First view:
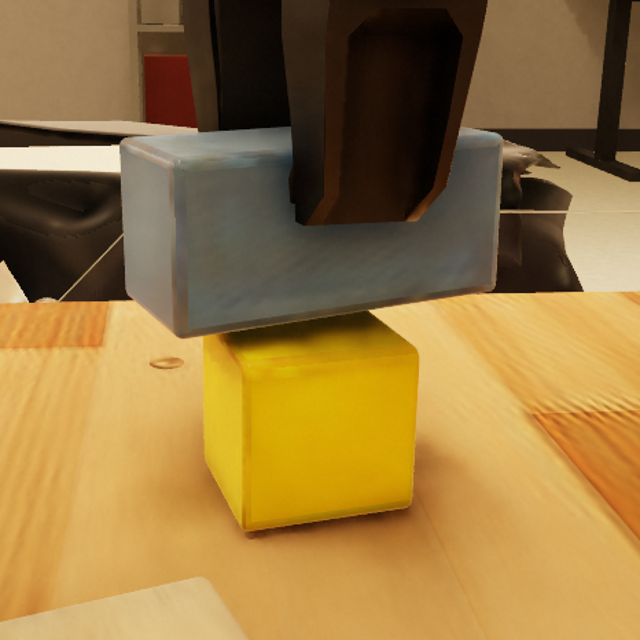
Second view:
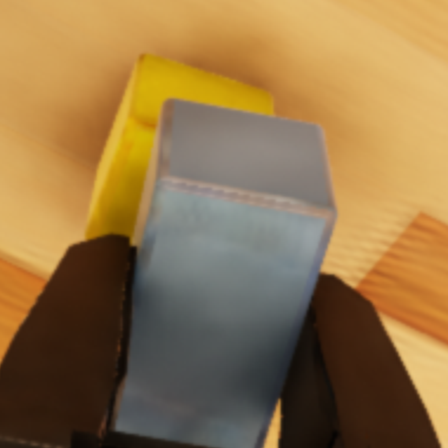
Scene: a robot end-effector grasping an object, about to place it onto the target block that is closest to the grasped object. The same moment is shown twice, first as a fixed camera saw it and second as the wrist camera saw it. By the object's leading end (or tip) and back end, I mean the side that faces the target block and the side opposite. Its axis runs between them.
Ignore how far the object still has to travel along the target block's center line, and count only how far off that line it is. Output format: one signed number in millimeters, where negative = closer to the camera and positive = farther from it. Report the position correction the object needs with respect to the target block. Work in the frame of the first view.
-8.5
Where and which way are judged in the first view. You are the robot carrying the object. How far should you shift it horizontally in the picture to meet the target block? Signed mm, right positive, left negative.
-0.8 mm
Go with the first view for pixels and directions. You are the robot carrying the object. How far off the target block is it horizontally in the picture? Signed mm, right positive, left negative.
+0.8 mm
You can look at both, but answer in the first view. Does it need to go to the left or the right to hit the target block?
left
